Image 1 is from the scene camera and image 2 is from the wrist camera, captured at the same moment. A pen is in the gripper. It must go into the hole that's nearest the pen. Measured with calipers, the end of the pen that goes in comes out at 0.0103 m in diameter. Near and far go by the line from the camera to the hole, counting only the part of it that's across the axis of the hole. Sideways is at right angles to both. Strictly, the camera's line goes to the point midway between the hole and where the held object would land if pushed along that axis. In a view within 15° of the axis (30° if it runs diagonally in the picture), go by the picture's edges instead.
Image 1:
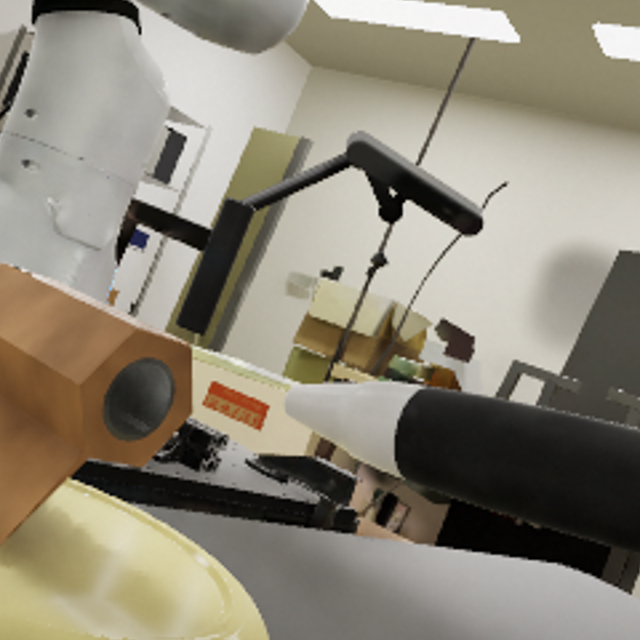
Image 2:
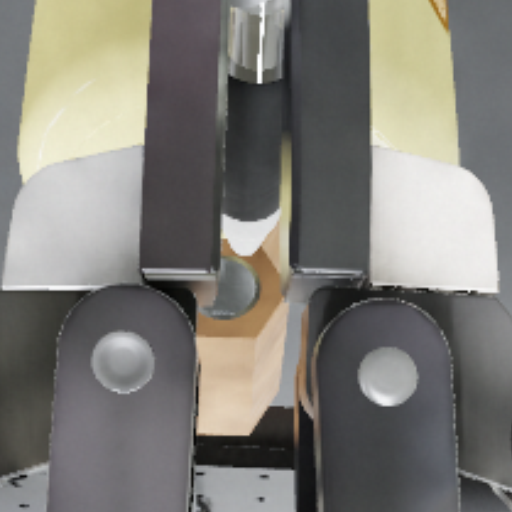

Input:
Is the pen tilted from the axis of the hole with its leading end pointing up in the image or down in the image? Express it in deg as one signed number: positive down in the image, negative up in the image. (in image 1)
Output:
8

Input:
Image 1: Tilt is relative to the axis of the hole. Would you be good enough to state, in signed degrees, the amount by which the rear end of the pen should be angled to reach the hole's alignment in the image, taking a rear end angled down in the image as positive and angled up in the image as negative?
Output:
+8°
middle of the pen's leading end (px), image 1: (293,400)
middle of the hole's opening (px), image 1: (140,399)
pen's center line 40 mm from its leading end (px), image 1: (617,485)
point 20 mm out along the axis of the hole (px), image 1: (228,450)
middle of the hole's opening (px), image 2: (223,287)
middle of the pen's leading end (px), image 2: (244,243)
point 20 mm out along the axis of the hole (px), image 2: (225,222)
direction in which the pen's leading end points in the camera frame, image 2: [-0.02, 0.46, 0.89]
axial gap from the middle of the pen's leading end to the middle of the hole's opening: 30 mm
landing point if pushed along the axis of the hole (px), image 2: (240,338)
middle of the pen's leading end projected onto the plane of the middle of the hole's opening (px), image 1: (150,331)
